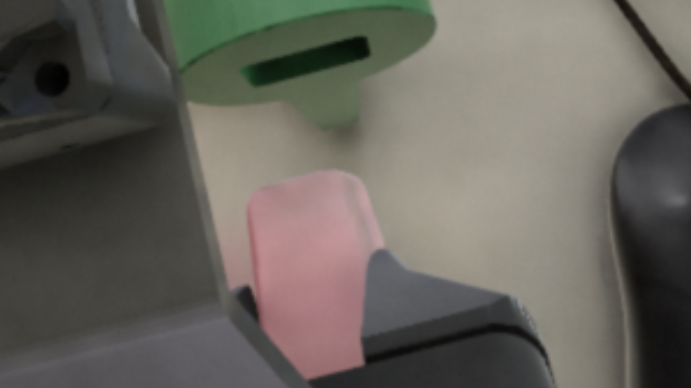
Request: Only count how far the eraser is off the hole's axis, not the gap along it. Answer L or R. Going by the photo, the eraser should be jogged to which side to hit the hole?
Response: R
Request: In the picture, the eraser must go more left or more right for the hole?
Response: More right
